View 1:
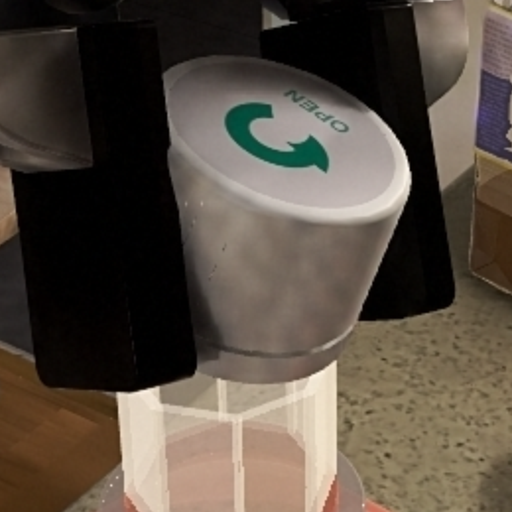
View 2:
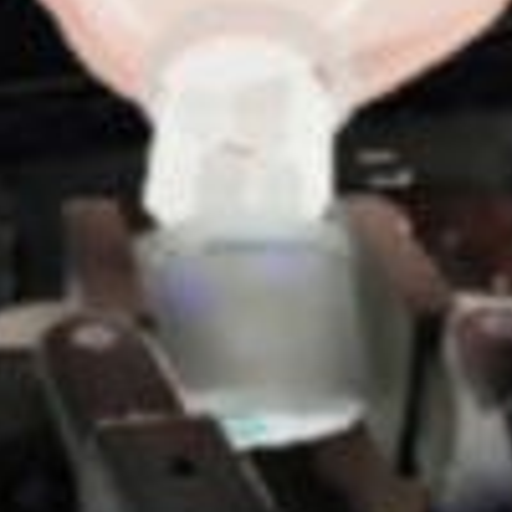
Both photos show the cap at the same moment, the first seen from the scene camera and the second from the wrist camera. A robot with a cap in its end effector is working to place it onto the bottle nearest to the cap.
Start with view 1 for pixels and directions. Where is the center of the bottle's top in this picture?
(225, 353)
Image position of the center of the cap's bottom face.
(223, 288)
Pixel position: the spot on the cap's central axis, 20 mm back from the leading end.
(275, 153)
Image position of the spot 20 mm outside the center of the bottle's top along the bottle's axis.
(222, 208)
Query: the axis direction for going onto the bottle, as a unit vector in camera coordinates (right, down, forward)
[-0.02, 0.89, 0.46]
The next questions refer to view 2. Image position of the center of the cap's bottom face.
(230, 254)
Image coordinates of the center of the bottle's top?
(235, 201)
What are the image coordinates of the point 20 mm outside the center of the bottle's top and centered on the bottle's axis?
(227, 318)
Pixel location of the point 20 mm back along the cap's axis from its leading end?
(246, 398)
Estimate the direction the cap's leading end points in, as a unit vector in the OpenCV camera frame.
[-0.03, -0.90, 0.43]
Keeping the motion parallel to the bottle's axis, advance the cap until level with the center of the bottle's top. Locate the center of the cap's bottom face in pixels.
(233, 202)
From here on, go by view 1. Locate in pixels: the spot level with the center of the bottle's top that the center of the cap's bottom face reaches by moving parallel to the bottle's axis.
(224, 354)
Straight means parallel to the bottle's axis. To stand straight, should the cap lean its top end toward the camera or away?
away
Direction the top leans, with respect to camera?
Toward the camera.
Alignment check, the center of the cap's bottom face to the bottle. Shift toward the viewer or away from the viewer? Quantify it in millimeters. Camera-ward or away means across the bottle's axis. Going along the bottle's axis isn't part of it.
Away, 0.2 mm
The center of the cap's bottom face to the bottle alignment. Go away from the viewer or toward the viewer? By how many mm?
Away, 0.2 mm
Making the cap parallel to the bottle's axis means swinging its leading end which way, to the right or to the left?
Right
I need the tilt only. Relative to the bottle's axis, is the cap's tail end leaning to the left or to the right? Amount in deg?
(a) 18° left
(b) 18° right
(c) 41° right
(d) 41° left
b
